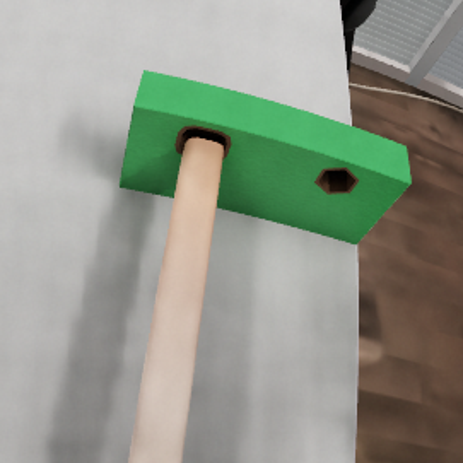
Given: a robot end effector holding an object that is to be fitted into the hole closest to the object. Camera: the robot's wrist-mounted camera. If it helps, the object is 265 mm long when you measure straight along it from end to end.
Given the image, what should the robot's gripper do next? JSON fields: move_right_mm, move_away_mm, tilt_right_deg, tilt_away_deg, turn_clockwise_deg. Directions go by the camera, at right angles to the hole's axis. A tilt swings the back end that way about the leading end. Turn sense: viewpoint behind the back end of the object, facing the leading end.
{"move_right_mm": -0.5, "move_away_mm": -2.8, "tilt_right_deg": 1, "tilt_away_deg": 1, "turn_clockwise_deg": 0}
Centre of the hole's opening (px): [202, 144]
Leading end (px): [203, 151]
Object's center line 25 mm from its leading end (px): [194, 205]
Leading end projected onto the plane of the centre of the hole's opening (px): [203, 150]
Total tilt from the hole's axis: 2°
